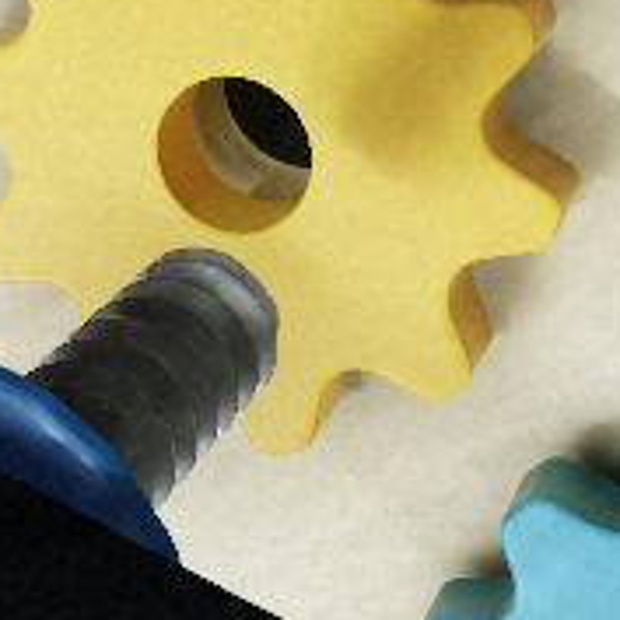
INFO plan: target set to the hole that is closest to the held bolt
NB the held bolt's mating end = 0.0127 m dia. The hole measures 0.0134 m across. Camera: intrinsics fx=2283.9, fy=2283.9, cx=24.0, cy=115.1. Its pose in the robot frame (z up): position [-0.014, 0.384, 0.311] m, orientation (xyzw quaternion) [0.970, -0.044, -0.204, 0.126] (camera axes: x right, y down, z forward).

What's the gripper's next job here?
Swing the held bolt's rear end 3° right, pivoting on its leading end. Move the held bolt 0.004 m left and 0.007 m up in the image. Then slide it straight in.
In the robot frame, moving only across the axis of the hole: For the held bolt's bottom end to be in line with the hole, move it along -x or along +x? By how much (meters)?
0.003 m -x
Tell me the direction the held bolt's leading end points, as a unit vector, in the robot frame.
[0.05, 0.02, -1.00]
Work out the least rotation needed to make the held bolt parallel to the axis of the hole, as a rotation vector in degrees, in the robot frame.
[-1, 3, 0]
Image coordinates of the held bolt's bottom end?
(212, 308)
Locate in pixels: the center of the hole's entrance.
(232, 154)
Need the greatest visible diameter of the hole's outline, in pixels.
163
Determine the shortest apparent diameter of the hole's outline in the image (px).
147
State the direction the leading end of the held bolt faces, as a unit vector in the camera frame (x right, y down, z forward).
[0.43, -0.29, 0.86]
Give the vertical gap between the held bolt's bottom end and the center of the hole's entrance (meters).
0.018
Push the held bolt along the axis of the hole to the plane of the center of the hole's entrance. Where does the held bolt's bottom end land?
(279, 236)
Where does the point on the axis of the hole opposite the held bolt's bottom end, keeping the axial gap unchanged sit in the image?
(161, 219)
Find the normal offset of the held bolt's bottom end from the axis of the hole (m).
0.008
